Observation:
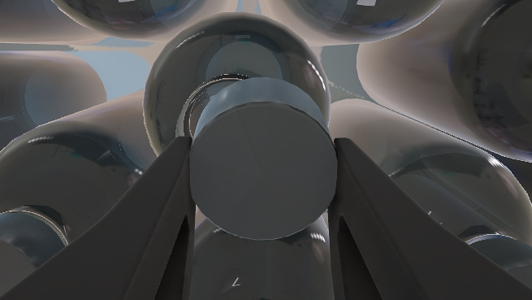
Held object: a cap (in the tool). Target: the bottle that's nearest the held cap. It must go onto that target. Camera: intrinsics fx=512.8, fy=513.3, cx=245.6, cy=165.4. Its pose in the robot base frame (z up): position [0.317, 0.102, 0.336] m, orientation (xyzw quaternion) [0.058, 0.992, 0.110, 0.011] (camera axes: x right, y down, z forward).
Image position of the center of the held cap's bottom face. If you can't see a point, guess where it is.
(261, 142)

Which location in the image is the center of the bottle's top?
(229, 137)

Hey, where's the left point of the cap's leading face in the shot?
(195, 141)

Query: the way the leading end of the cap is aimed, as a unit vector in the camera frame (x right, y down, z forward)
[0.01, -0.41, 0.91]

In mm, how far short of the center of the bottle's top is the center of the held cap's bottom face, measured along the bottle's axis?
Can't tell exactly when looking along the axis: roughly 0 to 11 mm. A look from the side would settle it.

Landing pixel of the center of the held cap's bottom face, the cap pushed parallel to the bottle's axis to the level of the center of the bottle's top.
(260, 137)

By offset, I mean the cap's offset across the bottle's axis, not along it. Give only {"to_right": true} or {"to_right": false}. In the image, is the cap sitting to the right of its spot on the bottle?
{"to_right": true}

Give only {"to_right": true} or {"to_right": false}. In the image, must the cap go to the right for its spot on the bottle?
{"to_right": false}

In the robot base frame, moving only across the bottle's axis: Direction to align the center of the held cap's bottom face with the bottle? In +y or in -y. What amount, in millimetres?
0.7 mm -y

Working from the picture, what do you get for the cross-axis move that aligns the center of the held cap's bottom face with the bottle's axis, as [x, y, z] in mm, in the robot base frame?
[6.9, -0.7, 0.0]

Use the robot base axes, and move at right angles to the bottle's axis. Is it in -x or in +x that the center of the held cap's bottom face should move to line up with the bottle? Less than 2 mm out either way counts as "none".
+x

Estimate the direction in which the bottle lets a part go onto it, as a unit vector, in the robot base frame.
[0.00, 0.00, -1.00]

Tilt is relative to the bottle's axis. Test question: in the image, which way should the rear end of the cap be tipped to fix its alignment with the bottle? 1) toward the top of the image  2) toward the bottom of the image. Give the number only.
1

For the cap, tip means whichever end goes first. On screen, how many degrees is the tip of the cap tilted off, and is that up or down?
12°, up

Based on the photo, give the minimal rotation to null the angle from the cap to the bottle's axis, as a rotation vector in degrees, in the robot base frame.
[12, -1, 0]

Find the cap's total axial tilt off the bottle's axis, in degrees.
12
